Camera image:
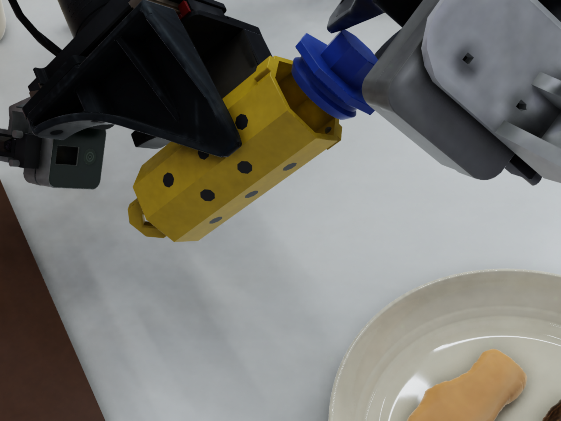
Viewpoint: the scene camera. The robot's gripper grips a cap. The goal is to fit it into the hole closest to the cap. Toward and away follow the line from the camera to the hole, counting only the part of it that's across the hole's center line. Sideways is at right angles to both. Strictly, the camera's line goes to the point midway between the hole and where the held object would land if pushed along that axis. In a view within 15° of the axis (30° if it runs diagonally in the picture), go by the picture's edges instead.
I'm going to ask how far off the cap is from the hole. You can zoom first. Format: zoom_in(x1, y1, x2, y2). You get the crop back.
zoom_in(250, 30, 400, 180)
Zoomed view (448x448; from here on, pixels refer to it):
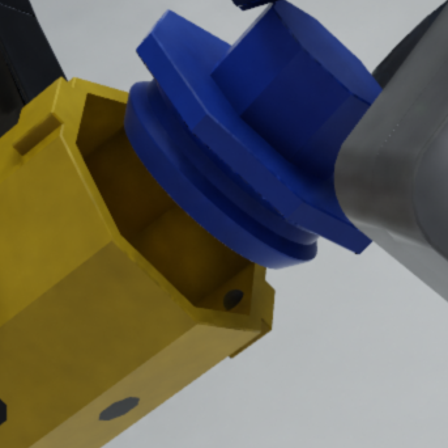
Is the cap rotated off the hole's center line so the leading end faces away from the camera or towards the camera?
towards
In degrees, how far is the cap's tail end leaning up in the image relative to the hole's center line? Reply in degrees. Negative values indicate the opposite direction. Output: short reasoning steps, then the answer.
Leading end at (206,190)
20 mm back along its center line: (292,97)
If it were straight, that would be at (303,116)
The difference has a component of 21.2 px up in the image
At about 6.57 px/mm, that's 21.2 / 6.57 = 3.2 mm
Its tail end leans asin(3.2 / 20) = 9° that way, so its leading end points down in the image
Answer: +9
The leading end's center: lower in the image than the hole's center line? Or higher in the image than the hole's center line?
lower
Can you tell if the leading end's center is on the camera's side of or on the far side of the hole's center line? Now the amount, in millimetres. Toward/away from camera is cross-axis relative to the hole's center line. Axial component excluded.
far side, 0.7 mm
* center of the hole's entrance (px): (169,204)
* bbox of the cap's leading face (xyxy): [119, 109, 290, 273]
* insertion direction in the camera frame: [-0.72, 0.50, 0.49]
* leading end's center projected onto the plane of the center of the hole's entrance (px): (177,212)
